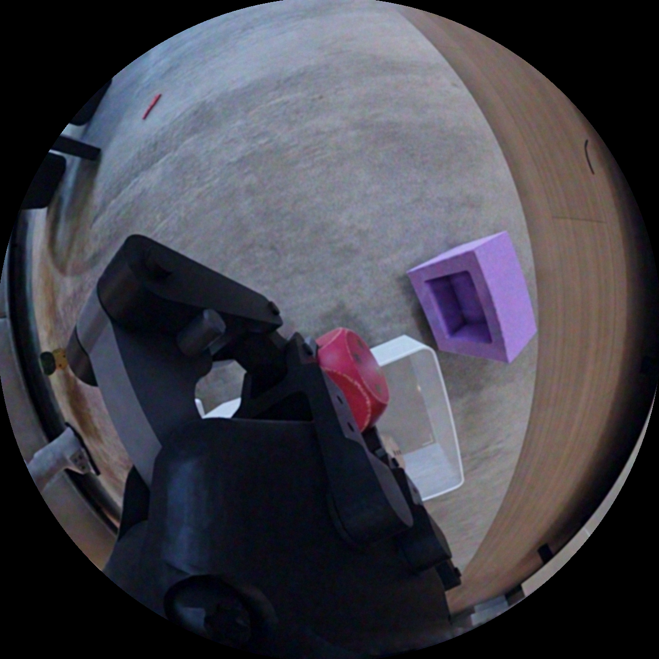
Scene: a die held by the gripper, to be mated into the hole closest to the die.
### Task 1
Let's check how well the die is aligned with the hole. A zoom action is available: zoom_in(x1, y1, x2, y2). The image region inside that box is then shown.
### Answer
zoom_in(260, 170, 540, 450)
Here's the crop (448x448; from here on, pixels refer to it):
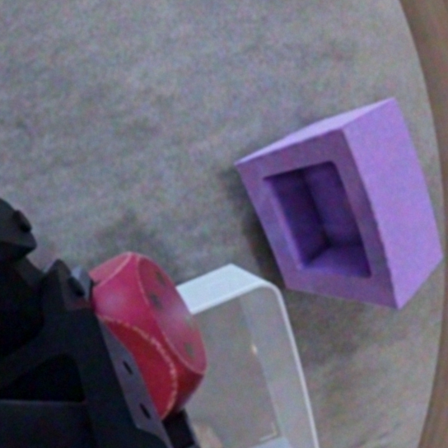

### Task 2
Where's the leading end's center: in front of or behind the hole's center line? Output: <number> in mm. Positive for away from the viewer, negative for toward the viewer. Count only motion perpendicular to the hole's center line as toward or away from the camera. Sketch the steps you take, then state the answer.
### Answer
Leading end at (175, 313), hole at (314, 223)
Gap along the axis ≈ 82.7 mm
Pushed straight in, it lands at (332, 209)
Its miss has a component of 23.2 px toward the viewer
Scale that way ≈ 1.4 px/mm
Offset = 23.2 / 1.4 = 16.6 mm
Answer: -16.6

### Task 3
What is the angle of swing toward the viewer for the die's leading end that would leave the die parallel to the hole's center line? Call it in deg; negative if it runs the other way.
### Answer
-28
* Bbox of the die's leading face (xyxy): [134, 251, 210, 378]
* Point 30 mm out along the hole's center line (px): (269, 254)
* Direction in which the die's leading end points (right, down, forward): [0.80, -0.51, -0.32]
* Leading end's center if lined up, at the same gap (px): (167, 319)
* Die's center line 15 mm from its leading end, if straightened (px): (137, 335)
